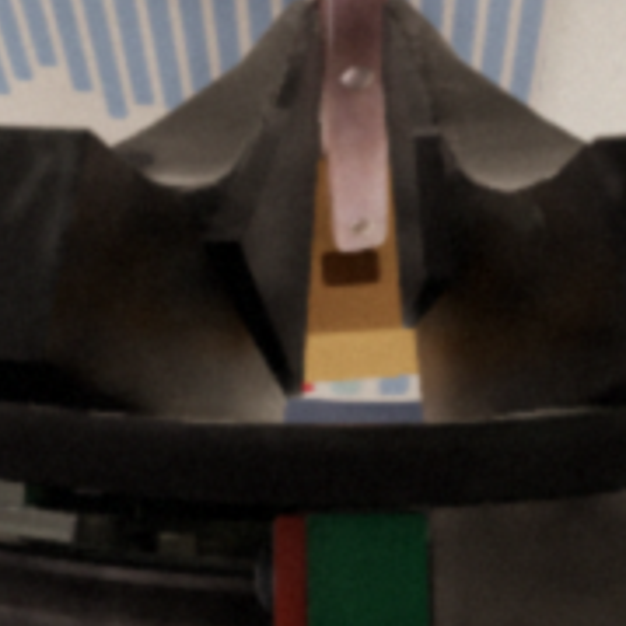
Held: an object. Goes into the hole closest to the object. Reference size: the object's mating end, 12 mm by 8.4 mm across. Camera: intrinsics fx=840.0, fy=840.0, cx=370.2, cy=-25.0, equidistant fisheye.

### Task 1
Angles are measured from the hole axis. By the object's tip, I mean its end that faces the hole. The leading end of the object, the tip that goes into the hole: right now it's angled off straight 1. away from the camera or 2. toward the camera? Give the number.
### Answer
1
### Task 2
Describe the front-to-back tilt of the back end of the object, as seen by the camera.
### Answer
Leaning toward the camera
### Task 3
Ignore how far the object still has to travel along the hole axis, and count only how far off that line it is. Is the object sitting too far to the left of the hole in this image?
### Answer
No
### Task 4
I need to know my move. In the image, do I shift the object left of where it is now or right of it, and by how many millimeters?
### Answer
Left of it, 2 mm
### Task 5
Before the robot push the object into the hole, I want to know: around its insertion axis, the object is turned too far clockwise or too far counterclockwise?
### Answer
Too far counterclockwise
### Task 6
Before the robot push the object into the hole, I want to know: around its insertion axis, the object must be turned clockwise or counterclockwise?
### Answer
Clockwise
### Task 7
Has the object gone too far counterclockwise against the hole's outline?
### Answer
Yes
